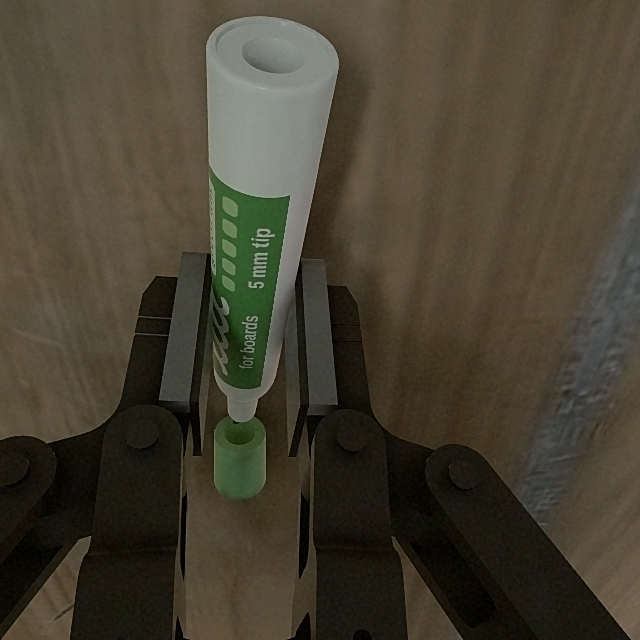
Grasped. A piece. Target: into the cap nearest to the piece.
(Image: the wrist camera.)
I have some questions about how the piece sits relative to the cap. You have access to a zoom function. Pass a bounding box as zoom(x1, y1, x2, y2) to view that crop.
zoom(180, 310, 330, 460)
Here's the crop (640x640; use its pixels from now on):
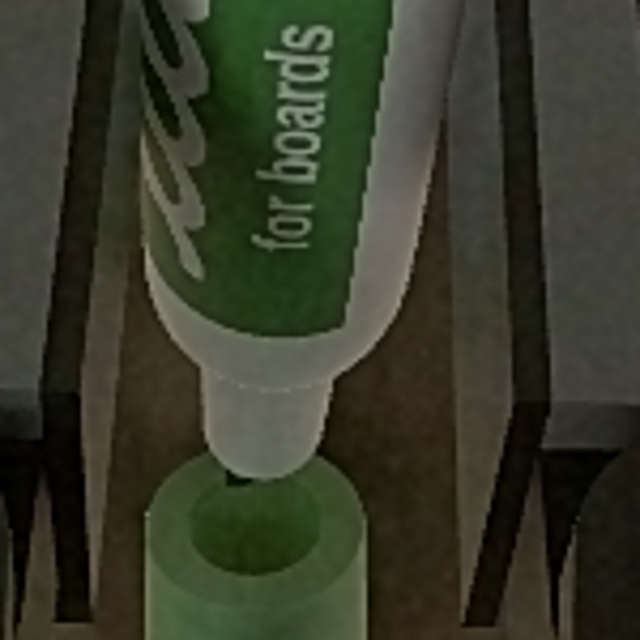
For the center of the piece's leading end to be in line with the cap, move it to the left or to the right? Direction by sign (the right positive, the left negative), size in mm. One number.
1
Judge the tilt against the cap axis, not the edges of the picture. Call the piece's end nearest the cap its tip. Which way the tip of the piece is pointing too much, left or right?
It points too much to the left.
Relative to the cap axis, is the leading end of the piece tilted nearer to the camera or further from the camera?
Further
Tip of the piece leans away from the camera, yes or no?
Yes
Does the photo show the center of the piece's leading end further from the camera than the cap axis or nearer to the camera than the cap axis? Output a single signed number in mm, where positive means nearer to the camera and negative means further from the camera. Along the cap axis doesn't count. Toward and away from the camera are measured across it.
0
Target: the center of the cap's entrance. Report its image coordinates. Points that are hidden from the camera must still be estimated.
[255, 522]
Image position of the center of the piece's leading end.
[247, 476]
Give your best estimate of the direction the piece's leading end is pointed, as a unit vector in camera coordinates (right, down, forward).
[-0.15, 0.57, 0.81]
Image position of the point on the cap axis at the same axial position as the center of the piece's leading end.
[255, 478]
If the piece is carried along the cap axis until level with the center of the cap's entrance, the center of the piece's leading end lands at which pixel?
[247, 520]
